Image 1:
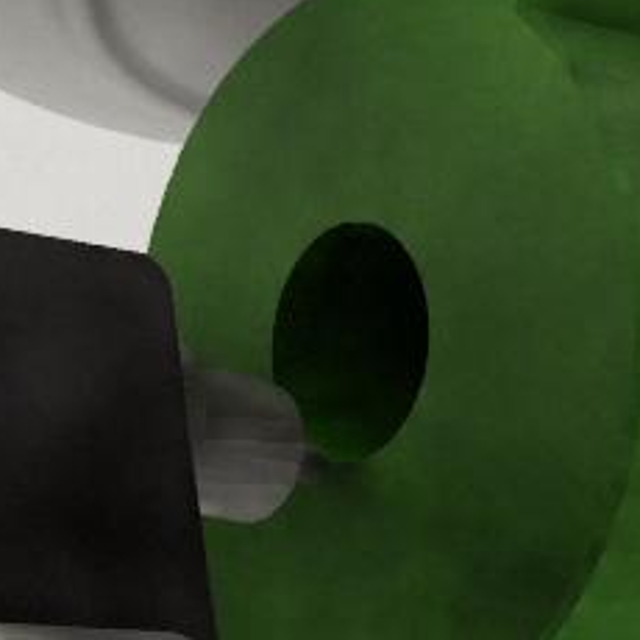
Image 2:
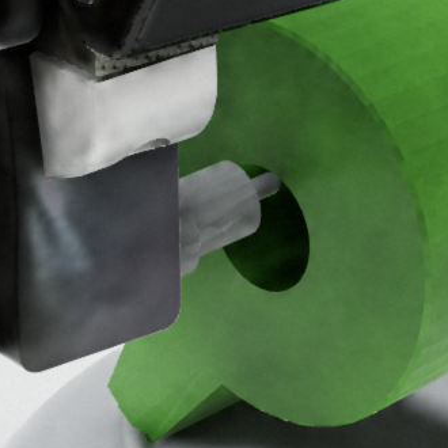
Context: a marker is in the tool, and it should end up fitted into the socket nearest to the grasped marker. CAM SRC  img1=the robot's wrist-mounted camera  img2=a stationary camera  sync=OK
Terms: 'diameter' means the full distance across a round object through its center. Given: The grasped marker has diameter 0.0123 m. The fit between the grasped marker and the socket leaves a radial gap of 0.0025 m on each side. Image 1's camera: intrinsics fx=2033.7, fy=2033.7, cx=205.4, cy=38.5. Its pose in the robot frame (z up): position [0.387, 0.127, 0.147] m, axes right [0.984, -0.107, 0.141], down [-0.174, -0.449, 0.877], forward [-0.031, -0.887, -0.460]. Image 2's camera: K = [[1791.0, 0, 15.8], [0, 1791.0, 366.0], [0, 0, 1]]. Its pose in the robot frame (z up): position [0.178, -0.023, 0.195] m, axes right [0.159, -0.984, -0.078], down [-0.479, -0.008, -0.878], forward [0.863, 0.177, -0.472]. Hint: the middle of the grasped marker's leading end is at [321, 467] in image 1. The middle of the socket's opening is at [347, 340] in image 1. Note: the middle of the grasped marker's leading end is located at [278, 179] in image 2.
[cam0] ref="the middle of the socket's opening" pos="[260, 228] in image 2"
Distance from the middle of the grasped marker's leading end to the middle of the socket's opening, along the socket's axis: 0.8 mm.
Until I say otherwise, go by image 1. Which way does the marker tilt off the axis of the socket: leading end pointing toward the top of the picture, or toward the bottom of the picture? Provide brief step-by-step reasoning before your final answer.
Leading end at [321, 467]
10 mm back along its center line: [218, 443]
If it were straight, that would be at [208, 460]
The difference has a component of 18.0 px toward the top of the picture
At about 15.01 px/mm, that's 18.0 / 15.01 = 1.2 mm
Its back end leans asin(1.2 / 10) = 7° that way, so its leading end points toward the bottom of the picture
=> Down
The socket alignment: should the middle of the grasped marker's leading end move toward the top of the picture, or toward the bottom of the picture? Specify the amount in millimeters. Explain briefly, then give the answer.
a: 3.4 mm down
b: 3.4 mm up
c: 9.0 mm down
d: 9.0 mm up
Leading end at [321, 467], socket at [347, 340]
Gap along the axis ≈ 0.8 mm
Pushed straight in, it lands at [330, 468]
Its miss has a component of 128.6 px toward the bottom of the picture
Scale that way ≈ 14.23 px/mm
Offset = 128.6 / 14.23 = 9.0 mm
=> d
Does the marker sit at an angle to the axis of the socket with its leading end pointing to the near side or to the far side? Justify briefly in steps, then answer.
Leading end at [321, 467]
10 mm back along its center line: [218, 443]
If it were straight, that would be at [208, 460]
The difference has a component of 7.0 px to the near side
At about 8.88 px/mm, that's 7.0 / 8.88 = 0.8 mm
Its back end leans asin(0.8 / 10) = 5° that way, so its leading end points to the far side
=> Far side
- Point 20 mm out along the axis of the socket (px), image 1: [116, 313]
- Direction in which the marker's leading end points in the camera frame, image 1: [0.73, 0.30, 0.61]
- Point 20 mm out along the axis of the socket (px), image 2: [143, 278]
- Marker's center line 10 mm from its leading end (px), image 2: [214, 207]
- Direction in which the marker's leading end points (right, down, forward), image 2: [0.84, -0.38, 0.39]
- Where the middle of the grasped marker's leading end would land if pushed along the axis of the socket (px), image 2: [283, 177]
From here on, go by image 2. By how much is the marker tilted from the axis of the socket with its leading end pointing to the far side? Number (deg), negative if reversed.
-8
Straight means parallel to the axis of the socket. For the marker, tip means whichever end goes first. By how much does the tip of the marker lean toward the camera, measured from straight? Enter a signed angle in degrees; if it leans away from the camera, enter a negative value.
8°
